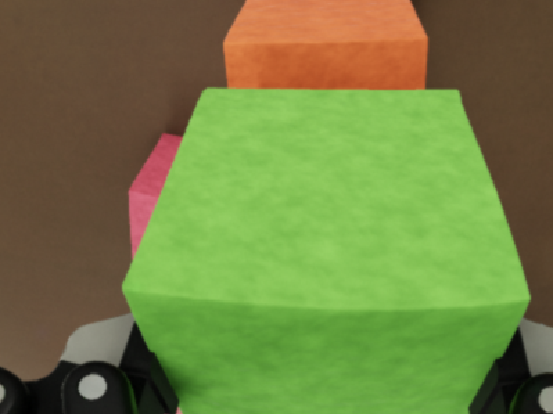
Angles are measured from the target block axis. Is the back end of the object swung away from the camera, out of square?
Yes

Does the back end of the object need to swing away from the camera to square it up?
No

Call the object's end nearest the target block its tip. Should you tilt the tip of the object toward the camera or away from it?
away

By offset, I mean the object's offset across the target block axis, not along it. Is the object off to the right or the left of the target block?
It's off to the right.
